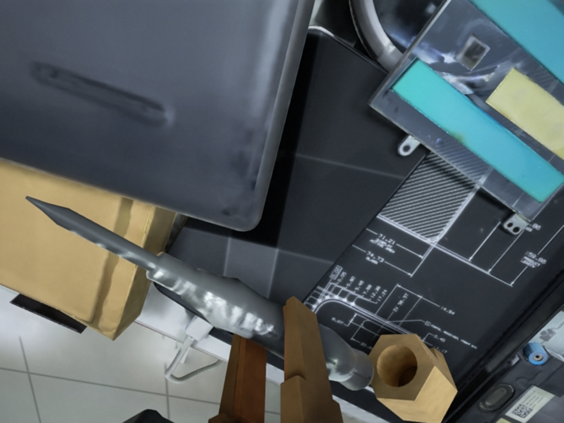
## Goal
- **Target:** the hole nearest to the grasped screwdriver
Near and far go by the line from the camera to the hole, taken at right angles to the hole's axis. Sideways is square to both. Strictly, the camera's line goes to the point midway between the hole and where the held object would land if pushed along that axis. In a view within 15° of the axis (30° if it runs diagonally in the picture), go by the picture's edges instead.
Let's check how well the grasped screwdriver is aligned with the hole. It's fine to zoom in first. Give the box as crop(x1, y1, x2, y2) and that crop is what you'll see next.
crop(290, 273, 440, 423)
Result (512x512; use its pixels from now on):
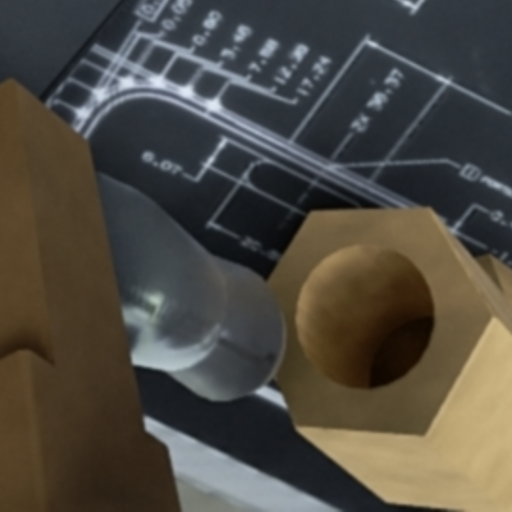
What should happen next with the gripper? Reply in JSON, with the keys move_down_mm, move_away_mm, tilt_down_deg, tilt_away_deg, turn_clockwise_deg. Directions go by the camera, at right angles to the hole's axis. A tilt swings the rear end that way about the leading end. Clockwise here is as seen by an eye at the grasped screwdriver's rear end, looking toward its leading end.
{"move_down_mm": -14.5, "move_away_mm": -9.4, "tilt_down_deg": -8, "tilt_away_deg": 0, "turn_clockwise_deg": 0}
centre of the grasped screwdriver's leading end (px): [239, 338]
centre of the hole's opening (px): [363, 314]
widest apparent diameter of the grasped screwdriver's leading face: 121 px
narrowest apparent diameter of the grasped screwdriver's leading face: 98 px
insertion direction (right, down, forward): [0.57, 0.62, 0.53]
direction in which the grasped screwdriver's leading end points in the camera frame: [0.66, 0.52, 0.54]
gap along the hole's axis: 5.1 mm
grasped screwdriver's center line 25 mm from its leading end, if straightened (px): [155, 267]
